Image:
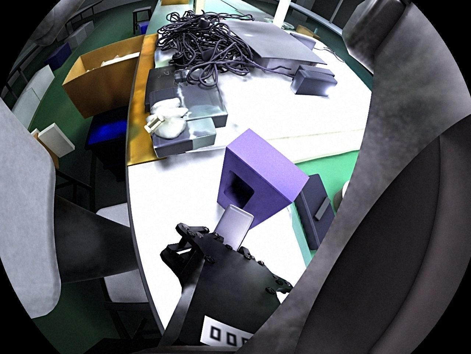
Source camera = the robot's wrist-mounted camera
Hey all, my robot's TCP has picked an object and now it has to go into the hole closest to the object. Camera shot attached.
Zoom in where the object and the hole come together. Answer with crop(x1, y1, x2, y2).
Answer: crop(150, 140, 280, 270)
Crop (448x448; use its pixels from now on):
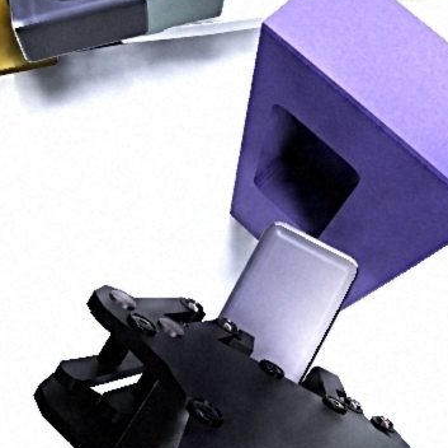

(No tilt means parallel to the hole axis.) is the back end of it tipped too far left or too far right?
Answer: right

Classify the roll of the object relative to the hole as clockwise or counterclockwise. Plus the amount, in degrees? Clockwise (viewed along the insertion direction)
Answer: Clockwise, 3°

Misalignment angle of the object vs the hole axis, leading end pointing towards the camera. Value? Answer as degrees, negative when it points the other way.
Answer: 13

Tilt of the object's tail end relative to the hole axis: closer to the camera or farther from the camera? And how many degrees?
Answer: Farther, 13°
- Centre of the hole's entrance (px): [298, 181]
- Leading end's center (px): [309, 242]
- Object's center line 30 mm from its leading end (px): [265, 325]
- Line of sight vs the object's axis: 87°
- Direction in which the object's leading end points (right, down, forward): [0.46, -0.86, 0.22]
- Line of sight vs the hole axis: 69°
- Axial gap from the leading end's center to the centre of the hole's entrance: 13.5 mm
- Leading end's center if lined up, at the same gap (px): [271, 209]
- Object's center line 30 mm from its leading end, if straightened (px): [245, 310]
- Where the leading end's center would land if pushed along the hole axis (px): [335, 213]
